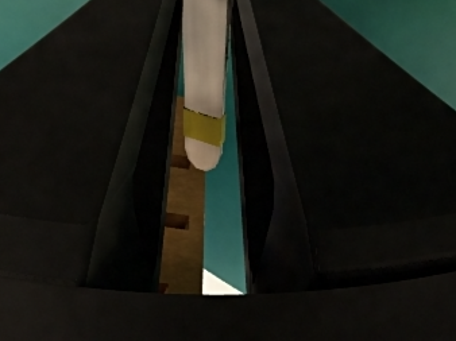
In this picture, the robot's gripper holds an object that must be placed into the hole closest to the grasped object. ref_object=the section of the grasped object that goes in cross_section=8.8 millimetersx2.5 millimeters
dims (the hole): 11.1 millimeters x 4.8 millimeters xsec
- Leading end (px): [203, 166]
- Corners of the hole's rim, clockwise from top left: [143, 208], [189, 215], [189, 230], [141, 223]
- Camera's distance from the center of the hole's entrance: 16.5 cm
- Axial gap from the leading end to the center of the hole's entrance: 1.68 cm
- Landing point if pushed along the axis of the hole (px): [188, 208]
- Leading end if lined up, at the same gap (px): [179, 177]
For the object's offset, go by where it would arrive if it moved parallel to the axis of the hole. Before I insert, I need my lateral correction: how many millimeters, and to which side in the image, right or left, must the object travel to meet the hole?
4.1 mm, left
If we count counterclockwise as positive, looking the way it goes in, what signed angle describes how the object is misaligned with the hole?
-23°
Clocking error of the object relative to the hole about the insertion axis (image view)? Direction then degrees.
CW 23 deg
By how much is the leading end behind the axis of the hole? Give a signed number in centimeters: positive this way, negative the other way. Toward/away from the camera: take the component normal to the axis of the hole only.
0.55
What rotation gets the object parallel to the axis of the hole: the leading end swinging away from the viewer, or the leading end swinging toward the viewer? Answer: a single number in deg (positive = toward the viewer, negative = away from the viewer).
4
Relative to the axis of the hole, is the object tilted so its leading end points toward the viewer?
No
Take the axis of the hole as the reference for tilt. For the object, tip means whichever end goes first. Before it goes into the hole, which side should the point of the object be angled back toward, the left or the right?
It should be angled back toward the left.
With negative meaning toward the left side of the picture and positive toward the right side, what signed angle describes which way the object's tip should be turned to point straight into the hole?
-11°
